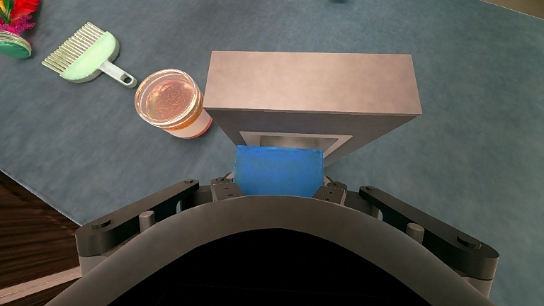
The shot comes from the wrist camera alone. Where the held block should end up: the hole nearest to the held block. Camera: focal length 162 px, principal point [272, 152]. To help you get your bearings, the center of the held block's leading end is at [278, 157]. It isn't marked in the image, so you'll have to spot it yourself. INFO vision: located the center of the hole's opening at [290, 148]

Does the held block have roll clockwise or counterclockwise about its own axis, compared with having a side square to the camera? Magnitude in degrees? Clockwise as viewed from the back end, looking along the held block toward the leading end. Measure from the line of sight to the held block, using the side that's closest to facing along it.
Clockwise, 1 degree
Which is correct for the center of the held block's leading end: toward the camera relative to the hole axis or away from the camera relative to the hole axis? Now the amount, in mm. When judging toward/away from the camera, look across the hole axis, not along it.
Hard to tell from this view: somewhere between 10.0 mm toward and 5.0 mm away. I'd look again from closer, or from another side.
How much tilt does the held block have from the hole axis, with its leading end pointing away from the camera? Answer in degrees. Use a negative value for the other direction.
1
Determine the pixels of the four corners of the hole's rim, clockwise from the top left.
[249, 134], [339, 138], [317, 157], [259, 155]
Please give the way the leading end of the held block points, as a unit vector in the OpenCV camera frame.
[0.06, -0.96, 0.26]
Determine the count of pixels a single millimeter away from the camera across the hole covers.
0.3
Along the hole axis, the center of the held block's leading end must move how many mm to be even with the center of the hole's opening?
9.9 mm
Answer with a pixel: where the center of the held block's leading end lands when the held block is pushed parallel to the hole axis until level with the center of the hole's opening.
[279, 146]
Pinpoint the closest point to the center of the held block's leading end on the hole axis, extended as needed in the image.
[290, 158]
